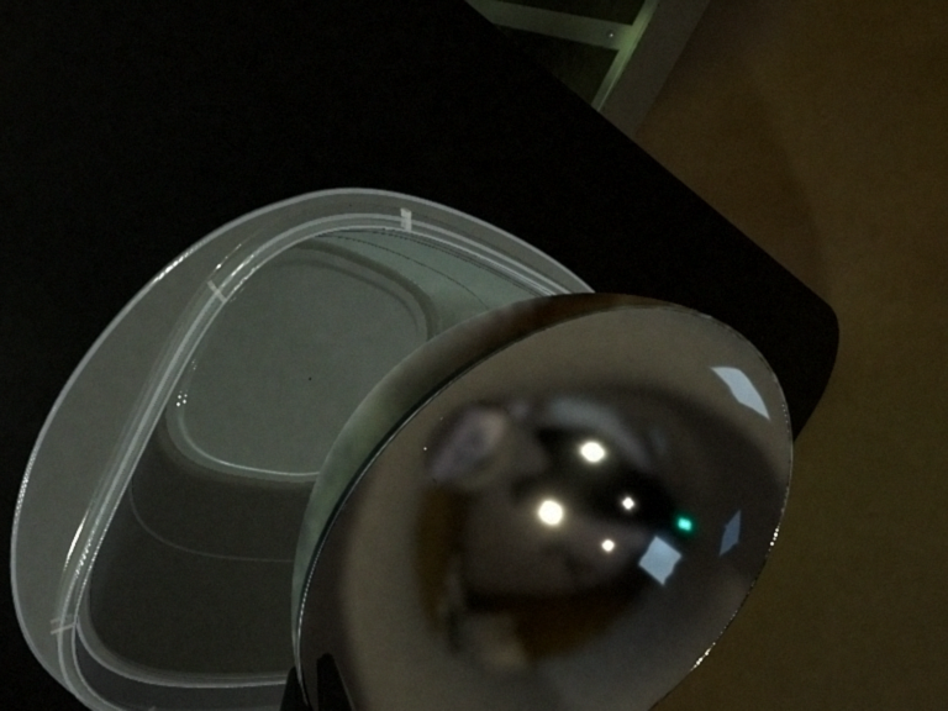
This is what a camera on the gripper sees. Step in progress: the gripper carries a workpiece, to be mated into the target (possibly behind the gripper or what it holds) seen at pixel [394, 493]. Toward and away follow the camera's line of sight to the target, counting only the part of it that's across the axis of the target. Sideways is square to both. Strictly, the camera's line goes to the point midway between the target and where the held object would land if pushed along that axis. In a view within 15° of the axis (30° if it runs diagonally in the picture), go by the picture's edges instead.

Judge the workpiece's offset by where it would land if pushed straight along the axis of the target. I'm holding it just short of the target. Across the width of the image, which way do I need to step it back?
To the left.
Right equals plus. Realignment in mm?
-26.1 mm
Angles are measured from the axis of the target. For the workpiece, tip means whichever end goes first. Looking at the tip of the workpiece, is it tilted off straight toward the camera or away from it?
Away
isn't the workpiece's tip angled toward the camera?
no
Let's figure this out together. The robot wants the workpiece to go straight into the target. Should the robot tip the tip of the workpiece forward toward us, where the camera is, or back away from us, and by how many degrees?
Forward toward us, 8 degrees.
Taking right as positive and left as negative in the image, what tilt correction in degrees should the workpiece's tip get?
-3°
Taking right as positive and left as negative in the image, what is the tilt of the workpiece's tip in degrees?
3°
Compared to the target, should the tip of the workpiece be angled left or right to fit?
Left.
